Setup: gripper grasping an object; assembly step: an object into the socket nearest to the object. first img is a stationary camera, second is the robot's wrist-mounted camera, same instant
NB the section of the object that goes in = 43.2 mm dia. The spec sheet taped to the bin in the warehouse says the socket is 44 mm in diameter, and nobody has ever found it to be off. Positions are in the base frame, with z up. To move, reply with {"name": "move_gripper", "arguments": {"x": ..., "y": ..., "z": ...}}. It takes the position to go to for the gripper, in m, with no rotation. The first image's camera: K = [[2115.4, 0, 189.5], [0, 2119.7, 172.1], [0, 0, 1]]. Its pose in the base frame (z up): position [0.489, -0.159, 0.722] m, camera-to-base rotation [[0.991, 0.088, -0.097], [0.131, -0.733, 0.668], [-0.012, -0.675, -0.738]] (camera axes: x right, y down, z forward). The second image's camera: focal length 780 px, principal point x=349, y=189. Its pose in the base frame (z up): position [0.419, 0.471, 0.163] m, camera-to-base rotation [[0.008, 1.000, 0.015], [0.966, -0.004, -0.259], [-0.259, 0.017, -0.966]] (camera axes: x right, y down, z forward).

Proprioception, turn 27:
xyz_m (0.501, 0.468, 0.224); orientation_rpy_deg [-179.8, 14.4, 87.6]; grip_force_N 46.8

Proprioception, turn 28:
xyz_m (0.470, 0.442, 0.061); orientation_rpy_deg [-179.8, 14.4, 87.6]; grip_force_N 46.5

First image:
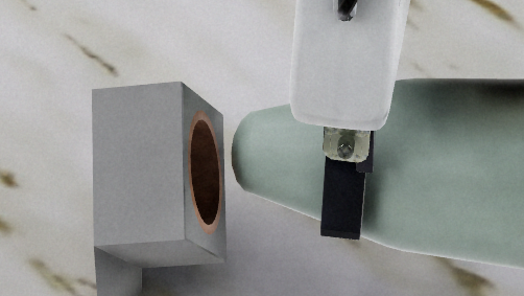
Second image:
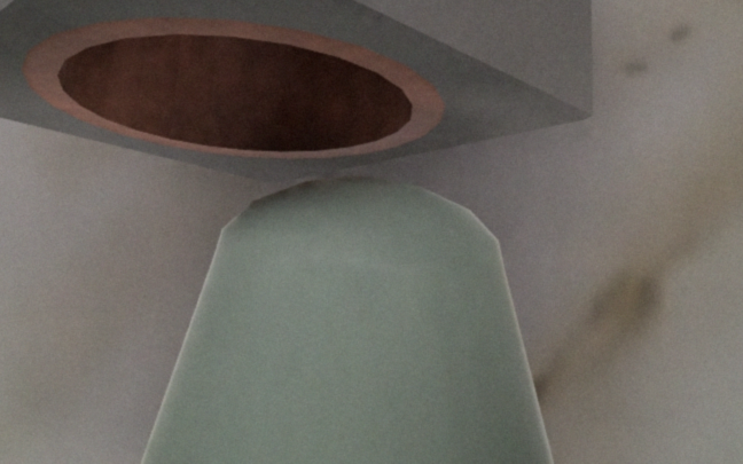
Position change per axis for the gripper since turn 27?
(-0.031, -0.026, -0.163)

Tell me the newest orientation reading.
[-179.8, 14.4, 87.6]

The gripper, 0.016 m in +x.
{"name": "move_gripper", "arguments": {"x": 0.486, "y": 0.442, "z": 0.061}}
